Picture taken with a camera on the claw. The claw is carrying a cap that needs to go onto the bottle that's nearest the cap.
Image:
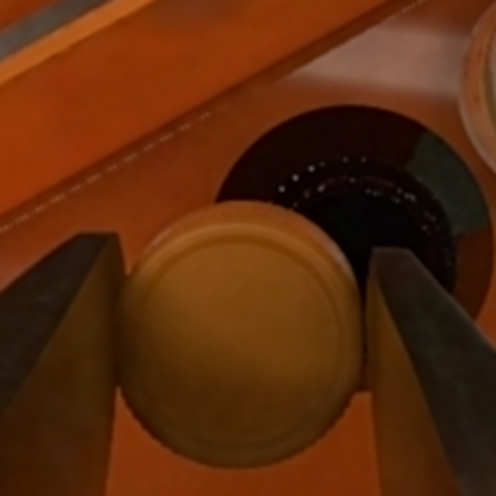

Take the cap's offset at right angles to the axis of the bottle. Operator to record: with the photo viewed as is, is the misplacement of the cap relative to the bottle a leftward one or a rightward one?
Leftward
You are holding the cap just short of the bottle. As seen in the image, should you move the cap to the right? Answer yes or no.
Yes
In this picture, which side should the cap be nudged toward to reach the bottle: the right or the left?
It should be nudged toward the right.
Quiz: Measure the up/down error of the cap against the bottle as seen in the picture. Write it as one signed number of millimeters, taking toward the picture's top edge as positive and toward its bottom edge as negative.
-5.1 mm
